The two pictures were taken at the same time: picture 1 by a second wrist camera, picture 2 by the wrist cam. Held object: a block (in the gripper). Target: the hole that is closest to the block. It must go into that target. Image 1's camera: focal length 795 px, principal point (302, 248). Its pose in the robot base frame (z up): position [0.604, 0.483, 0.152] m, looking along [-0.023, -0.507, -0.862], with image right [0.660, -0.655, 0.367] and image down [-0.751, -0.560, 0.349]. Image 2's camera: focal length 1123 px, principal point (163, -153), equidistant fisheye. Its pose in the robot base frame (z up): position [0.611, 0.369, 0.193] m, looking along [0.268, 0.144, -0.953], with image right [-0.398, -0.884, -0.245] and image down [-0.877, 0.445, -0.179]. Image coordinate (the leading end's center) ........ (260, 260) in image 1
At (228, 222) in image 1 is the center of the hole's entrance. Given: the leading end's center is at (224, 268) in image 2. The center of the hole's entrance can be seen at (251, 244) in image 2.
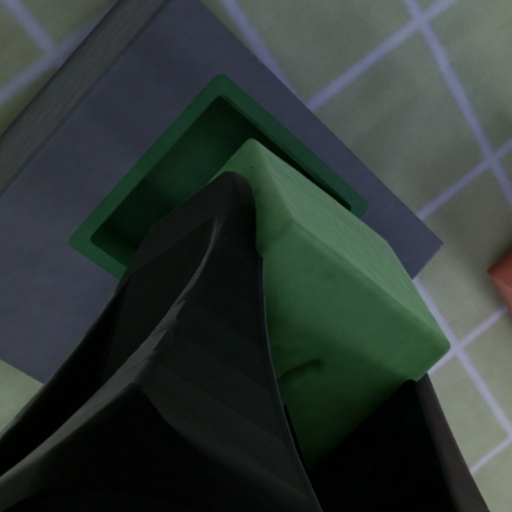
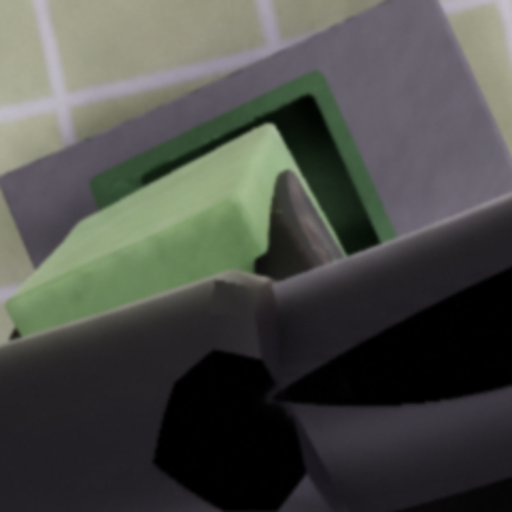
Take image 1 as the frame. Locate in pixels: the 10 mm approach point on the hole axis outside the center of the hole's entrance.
(243, 239)
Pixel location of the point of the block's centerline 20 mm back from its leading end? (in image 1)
(283, 315)
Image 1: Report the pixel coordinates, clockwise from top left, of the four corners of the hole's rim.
(222, 85), (353, 207), (233, 343), (88, 240)
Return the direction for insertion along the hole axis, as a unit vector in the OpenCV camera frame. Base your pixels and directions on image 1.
[-0.37, -0.35, 0.86]
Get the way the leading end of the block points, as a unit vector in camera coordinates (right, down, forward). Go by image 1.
[-0.22, -0.43, 0.87]
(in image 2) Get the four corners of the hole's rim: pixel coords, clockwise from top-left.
(101, 183), (311, 91), (407, 301), (192, 386)
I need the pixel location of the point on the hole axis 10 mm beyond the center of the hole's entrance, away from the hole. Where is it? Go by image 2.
(240, 254)
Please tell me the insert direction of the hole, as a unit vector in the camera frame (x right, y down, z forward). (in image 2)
[0.25, 0.18, 0.95]
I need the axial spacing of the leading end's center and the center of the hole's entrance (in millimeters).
21.8
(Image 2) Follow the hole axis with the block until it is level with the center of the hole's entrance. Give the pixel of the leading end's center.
(249, 245)
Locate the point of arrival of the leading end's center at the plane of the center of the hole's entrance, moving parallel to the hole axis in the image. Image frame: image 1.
(226, 221)
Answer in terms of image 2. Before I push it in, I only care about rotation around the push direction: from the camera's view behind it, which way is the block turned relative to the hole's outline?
Counterclockwise
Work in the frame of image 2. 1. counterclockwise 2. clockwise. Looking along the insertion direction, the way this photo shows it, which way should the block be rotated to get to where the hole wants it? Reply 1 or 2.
2
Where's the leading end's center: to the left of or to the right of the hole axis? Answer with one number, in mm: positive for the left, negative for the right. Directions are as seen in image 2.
0.4
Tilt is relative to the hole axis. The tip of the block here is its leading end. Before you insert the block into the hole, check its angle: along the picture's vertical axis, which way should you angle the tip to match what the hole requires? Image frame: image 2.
Down
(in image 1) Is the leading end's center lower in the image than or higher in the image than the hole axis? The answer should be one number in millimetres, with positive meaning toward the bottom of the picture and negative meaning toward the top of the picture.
-0.3
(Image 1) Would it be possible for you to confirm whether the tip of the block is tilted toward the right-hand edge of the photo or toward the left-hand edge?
It is tilted toward the right-hand edge.
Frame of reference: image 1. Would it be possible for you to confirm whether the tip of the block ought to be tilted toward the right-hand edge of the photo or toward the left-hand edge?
It ought to be tilted toward the left-hand edge.
